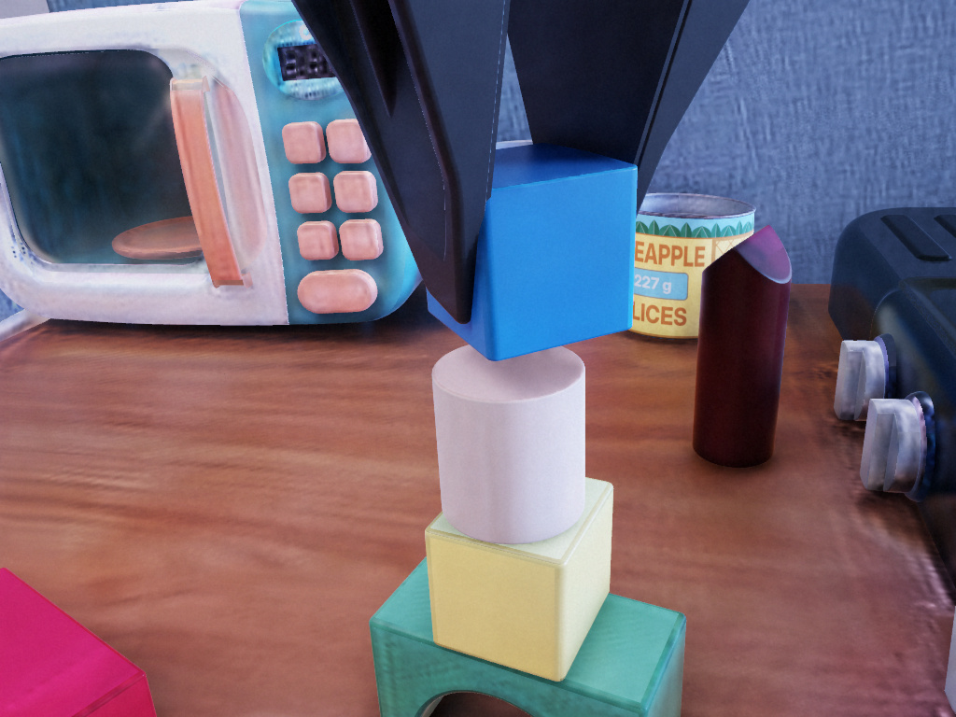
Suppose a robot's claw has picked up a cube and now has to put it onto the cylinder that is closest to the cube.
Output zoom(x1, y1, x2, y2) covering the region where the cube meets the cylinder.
zoom(330, 90, 750, 510)
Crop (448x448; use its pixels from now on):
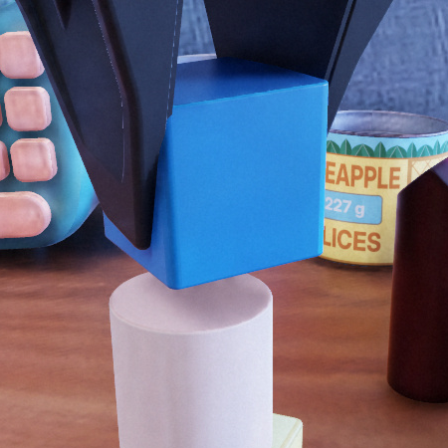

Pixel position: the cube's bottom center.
(210, 244)

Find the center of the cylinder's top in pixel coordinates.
(190, 295)

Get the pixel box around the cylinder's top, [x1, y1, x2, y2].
[109, 264, 272, 331]

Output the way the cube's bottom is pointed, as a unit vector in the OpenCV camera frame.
[0.05, 0.91, 0.41]

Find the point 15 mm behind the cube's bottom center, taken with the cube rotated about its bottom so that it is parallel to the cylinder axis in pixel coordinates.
(208, 161)

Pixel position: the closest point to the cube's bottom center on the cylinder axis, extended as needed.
(188, 252)

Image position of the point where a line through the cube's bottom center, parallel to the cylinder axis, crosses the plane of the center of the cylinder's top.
(211, 287)

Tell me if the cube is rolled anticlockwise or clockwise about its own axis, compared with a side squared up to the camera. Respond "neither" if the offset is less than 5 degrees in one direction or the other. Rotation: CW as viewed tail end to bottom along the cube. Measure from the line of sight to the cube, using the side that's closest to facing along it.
anticlockwise

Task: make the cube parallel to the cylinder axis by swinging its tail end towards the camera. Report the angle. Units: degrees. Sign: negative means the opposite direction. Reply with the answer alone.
-1

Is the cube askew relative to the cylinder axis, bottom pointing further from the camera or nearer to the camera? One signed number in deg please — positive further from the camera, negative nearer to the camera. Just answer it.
1

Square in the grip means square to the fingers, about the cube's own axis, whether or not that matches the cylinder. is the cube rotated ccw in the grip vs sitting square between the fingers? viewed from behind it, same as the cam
no

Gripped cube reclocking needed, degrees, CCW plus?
+9°

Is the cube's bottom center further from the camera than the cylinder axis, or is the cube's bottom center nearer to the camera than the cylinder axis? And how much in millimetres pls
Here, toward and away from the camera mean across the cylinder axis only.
3 mm further
